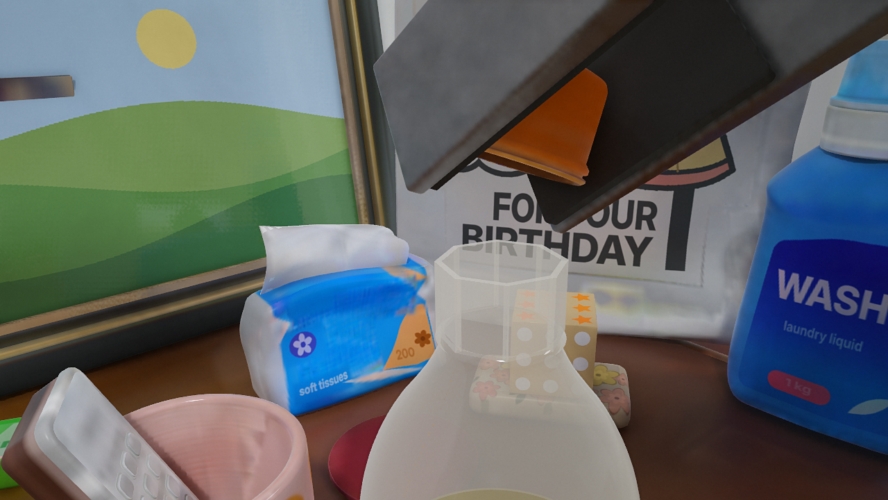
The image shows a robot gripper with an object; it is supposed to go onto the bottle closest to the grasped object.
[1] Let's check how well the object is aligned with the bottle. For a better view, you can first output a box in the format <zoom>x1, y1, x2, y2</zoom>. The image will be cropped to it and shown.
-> <zoom>360, 120, 600, 360</zoom>
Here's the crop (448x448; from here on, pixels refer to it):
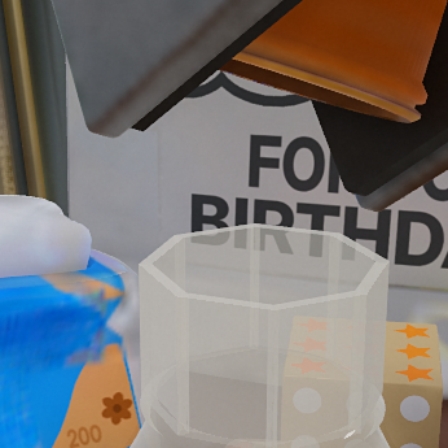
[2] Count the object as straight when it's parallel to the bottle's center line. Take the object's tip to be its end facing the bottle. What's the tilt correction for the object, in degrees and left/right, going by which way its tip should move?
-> 16° right
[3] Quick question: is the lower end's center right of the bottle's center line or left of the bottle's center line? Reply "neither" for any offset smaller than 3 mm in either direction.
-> neither
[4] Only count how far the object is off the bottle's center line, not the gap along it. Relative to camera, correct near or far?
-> Far
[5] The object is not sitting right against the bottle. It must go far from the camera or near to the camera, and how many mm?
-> Far from the camera, by 1 mm.
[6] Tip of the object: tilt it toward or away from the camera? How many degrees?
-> Away, 15°
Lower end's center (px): (265, 78)
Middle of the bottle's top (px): (264, 261)
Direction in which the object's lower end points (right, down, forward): [-0.30, 0.95, 0.11]
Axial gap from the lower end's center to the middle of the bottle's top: 21 mm
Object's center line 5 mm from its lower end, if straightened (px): (266, 31)
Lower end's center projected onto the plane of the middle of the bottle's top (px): (260, 264)
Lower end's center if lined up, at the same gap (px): (269, 76)
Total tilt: 22 deg
